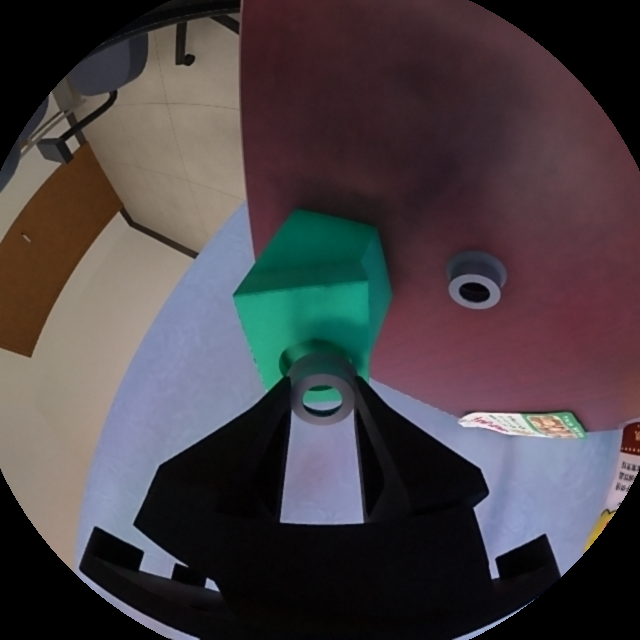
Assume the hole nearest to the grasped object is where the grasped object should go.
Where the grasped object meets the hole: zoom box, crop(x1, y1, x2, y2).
crop(260, 280, 420, 440)
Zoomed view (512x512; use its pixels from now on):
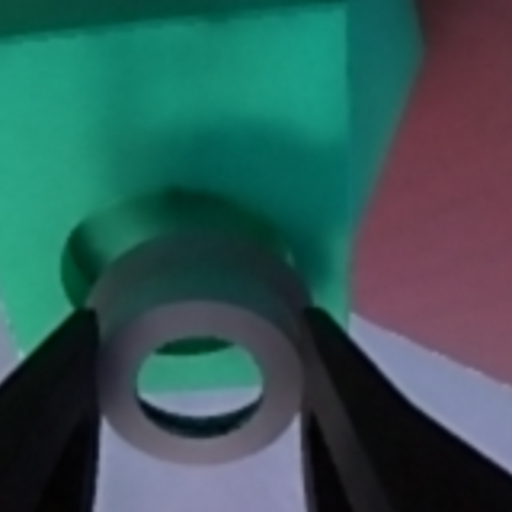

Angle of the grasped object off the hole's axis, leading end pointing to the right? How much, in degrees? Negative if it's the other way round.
0

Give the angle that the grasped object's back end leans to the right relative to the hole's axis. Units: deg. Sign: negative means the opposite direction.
0

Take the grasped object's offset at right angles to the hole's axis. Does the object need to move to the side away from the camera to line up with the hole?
No

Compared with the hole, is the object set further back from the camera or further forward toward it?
Further back

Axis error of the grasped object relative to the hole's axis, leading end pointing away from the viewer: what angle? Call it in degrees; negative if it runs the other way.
15
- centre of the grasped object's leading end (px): (200, 334)
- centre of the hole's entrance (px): (176, 280)
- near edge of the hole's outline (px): (177, 186)
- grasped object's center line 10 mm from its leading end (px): (199, 369)
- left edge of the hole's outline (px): (60, 275)
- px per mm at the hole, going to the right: 6.0
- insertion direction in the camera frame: [0.01, -0.54, 0.84]
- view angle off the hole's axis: 44°
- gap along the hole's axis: 8 mm
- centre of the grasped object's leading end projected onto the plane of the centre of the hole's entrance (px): (200, 300)
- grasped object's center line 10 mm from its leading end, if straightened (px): (199, 381)
